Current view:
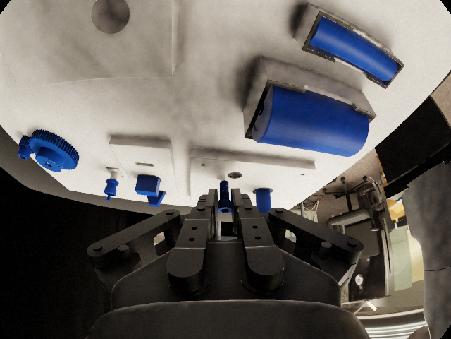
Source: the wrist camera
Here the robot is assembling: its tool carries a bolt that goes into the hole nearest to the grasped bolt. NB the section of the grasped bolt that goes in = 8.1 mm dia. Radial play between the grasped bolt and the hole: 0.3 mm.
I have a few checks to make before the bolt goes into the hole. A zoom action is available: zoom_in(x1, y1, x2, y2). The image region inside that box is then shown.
zoom_in(180, 150, 280, 250)
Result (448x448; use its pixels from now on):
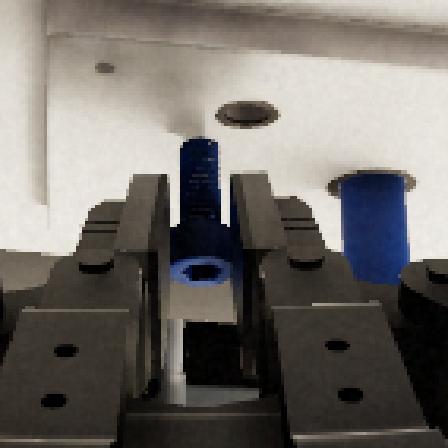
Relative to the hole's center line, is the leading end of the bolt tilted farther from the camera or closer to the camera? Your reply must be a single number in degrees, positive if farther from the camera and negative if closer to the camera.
10.9
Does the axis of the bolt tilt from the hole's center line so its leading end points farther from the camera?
Yes
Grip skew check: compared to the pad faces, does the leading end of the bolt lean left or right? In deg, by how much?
Left, 0.2°
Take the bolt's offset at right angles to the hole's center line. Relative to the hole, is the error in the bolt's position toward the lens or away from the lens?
Away from the lens
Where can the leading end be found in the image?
(199, 147)
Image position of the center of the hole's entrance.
(247, 115)
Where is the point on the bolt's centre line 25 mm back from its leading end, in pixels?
(201, 256)
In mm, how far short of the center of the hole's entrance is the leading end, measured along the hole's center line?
3.3 mm
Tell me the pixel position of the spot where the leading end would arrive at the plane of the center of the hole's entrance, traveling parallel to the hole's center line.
(199, 132)
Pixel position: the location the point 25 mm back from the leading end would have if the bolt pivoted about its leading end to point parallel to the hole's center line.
(196, 265)
